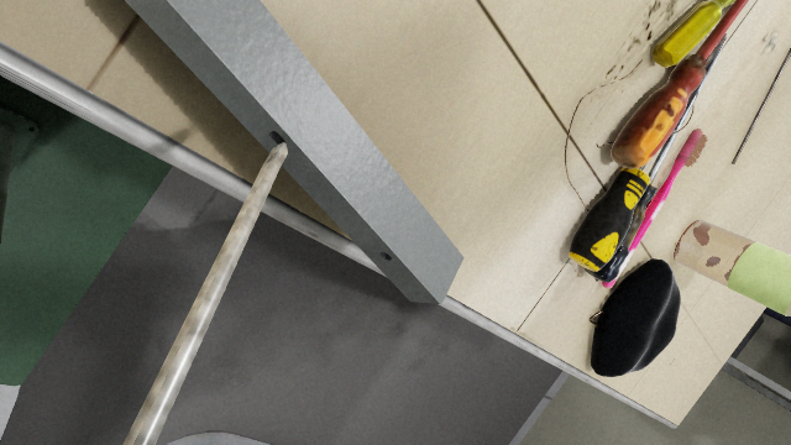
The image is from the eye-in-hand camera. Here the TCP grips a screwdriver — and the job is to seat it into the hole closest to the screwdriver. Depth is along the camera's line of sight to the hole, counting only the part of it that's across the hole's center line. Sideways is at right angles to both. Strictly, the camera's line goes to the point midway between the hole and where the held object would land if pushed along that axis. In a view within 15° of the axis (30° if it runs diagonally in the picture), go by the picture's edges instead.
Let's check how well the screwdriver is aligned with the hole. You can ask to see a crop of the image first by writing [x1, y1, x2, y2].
[230, 100, 360, 230]
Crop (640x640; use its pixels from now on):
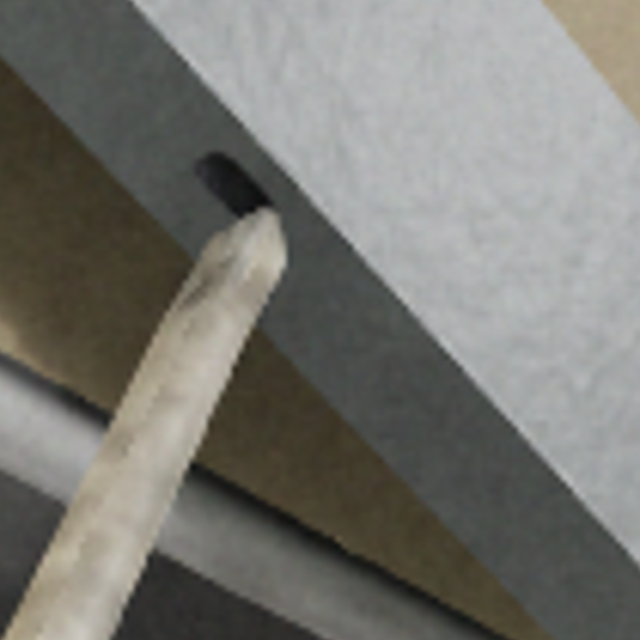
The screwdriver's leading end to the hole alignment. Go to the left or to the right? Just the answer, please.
Left
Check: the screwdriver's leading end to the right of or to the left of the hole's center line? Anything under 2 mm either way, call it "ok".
Right
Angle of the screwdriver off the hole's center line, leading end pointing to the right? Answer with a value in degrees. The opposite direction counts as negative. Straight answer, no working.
-8.8
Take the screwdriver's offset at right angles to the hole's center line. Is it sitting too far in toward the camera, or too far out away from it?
Too far in toward the camera
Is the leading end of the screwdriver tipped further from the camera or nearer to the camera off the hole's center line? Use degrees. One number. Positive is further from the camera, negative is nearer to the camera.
22.0
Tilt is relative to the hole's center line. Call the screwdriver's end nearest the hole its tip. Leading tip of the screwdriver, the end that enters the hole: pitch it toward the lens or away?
Toward the lens
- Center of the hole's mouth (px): (233, 187)
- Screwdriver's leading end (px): (268, 213)
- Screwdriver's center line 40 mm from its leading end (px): (88, 586)
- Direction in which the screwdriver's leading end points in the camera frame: [0.11, -0.70, 0.71]
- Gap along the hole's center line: 4.6 mm
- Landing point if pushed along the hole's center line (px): (303, 172)
